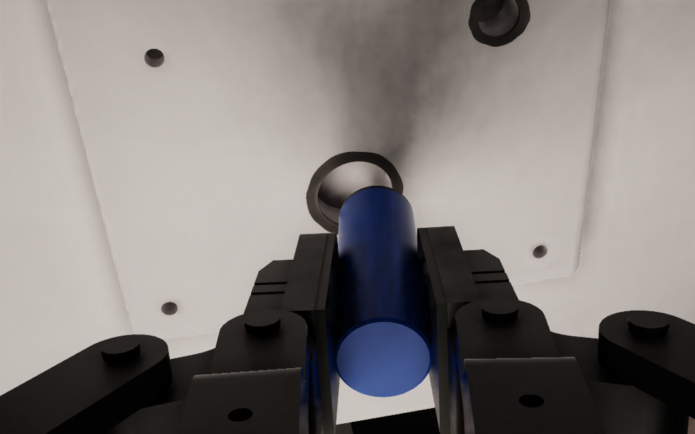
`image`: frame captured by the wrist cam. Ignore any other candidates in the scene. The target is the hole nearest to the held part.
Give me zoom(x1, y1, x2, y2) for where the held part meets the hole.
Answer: zoom(210, 64, 580, 434)
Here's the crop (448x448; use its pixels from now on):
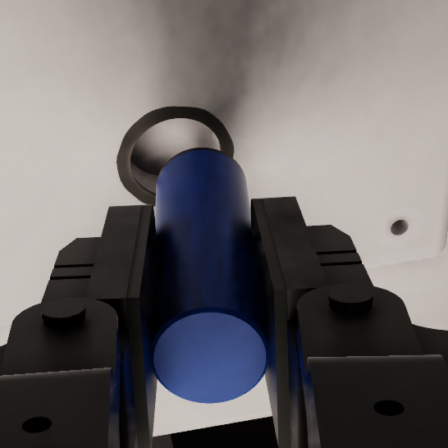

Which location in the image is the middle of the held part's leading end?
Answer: (201, 187)

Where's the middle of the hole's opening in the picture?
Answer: (176, 159)

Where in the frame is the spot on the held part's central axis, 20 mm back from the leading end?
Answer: (204, 245)

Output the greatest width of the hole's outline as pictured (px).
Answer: 93

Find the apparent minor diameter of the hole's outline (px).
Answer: 78

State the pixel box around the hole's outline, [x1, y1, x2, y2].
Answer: [130, 118, 221, 197]

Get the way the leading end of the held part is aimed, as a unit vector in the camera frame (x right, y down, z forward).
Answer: [0.01, -0.46, 0.89]

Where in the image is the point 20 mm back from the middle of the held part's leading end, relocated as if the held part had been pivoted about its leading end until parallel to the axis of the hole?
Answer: (226, 253)

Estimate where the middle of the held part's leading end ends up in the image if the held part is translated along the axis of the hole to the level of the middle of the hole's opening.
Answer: (189, 156)

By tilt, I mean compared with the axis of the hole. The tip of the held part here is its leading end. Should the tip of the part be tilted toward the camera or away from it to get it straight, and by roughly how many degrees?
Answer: Toward the camera, 8.0°

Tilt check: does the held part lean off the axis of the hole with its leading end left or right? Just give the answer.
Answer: Right
